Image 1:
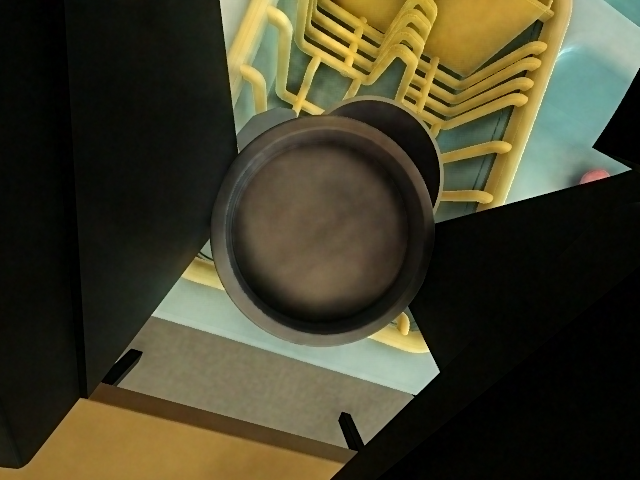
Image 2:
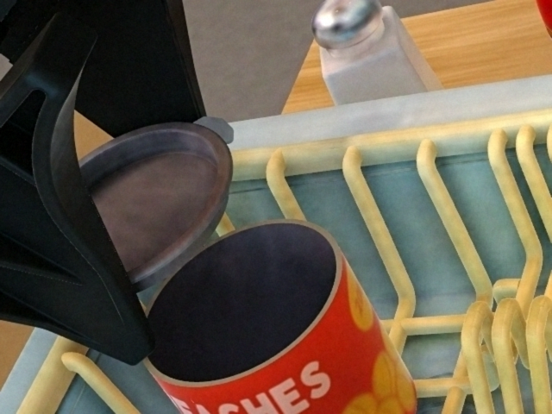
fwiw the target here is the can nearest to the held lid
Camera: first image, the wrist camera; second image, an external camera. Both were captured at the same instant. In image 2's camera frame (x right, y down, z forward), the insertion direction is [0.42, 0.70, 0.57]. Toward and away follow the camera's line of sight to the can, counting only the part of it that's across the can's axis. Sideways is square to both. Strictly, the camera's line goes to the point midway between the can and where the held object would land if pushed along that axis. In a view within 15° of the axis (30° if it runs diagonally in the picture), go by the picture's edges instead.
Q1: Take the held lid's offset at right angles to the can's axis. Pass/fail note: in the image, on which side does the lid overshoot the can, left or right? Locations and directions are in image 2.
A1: Left

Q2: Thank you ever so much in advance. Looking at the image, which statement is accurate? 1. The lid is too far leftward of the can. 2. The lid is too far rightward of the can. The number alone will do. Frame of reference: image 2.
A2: 1

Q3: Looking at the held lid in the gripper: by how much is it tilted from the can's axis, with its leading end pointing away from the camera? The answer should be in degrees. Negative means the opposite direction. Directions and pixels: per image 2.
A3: 2

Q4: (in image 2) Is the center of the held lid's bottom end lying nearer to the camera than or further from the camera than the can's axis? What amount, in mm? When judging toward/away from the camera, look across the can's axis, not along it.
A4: 30.0 mm further

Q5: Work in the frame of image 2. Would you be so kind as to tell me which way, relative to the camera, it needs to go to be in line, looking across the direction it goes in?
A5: Toward the camera
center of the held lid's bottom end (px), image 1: (326,232)
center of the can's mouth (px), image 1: (373,176)
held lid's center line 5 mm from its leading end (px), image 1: (330,233)
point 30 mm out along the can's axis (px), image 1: (414,158)
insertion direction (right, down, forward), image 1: [-0.20, -0.05, 0.98]
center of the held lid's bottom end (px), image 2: (137,224)
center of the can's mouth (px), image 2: (239,300)
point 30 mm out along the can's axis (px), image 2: (189,223)
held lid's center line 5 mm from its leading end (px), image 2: (128,212)
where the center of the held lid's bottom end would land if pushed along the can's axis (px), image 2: (168,271)
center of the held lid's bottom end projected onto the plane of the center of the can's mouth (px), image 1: (314,231)

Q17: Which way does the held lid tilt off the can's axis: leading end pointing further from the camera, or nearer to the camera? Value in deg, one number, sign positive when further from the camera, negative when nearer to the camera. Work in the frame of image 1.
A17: -2

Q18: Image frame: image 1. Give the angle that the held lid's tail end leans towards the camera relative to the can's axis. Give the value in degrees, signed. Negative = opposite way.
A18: -2
